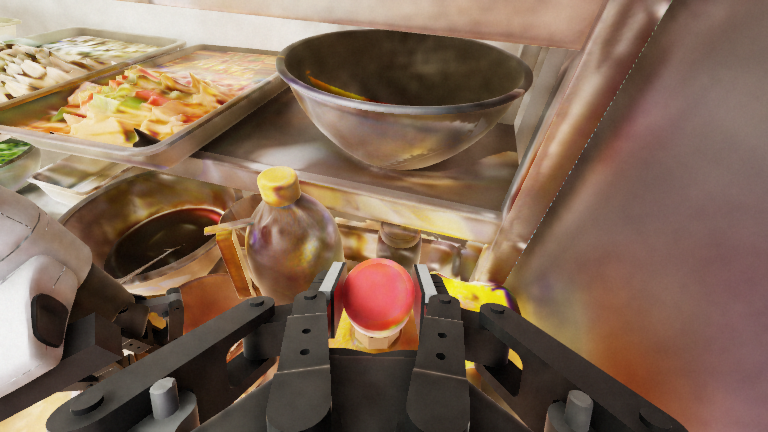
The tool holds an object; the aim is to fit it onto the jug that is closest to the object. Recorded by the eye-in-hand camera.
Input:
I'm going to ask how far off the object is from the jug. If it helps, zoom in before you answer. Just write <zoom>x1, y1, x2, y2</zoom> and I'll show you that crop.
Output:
<zoom>280, 220, 440, 380</zoom>
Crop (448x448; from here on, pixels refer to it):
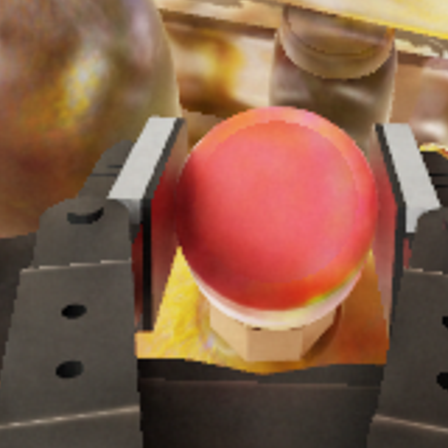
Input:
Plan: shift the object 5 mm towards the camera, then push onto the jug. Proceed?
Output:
Not yet. That move goes the wrong way. Tilt the object's top 14.9 degrees away from the camera, pivoting on its bottom. Move the object 5 mm away from the camera. Then slide it straight on.
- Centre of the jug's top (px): [273, 265]
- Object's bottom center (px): [276, 231]
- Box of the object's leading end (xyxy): [184, 143, 368, 330]
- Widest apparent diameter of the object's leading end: 188 px
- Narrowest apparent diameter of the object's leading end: 184 px
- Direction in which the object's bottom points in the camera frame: [-0.02, 0.51, 0.86]
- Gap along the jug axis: 25 mm
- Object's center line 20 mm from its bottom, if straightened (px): [279, 173]
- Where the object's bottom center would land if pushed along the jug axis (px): [273, 288]
